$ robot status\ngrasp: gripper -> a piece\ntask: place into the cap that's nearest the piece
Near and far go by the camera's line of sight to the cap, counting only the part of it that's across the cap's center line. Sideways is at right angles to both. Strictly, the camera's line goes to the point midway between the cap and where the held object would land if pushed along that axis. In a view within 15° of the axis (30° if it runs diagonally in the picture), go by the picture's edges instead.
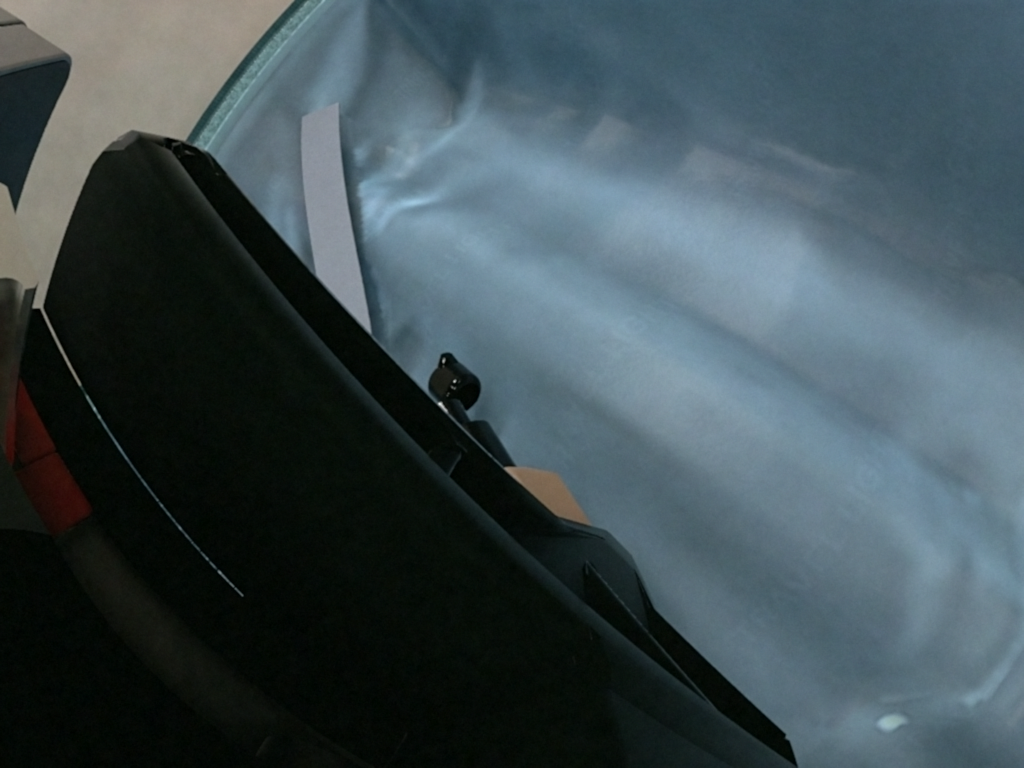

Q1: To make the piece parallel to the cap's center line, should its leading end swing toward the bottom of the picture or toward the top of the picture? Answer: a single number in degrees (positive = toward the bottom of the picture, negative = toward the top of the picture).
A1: 13.3

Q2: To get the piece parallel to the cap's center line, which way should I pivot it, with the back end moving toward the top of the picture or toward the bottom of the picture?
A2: Up

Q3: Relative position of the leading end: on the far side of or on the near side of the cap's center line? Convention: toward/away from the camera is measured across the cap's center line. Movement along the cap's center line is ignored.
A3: Near side

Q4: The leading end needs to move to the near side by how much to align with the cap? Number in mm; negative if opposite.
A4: -9.3

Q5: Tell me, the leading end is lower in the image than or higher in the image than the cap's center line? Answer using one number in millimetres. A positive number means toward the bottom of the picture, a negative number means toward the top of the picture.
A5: 7.6

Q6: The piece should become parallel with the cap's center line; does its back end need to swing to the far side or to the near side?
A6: Near side

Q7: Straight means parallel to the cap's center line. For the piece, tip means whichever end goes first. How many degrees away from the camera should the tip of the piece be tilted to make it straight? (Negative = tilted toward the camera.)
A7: 10.9°
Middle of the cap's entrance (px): (465, 398)
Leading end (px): (443, 411)
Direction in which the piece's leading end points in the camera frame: [-0.51, -0.75, 0.42]
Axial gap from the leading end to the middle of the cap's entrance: 4.5 mm
